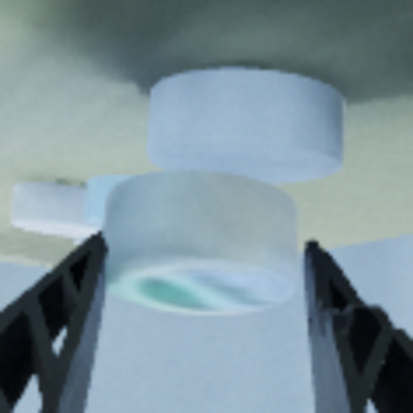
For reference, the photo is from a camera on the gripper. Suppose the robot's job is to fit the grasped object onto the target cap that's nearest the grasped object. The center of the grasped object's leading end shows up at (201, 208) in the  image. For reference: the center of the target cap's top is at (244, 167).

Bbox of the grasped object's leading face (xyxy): [106, 168, 297, 241]
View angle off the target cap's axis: 78.4°
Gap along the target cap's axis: 7.6 mm
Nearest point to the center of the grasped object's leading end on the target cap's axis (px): (242, 210)
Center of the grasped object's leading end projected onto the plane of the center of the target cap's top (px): (204, 165)
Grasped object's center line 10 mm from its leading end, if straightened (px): (198, 266)
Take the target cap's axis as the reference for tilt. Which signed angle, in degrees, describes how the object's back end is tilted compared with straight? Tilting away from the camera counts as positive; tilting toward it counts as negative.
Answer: -13.7°
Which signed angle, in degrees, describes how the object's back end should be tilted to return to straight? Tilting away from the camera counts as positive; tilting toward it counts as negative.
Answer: +13.7°
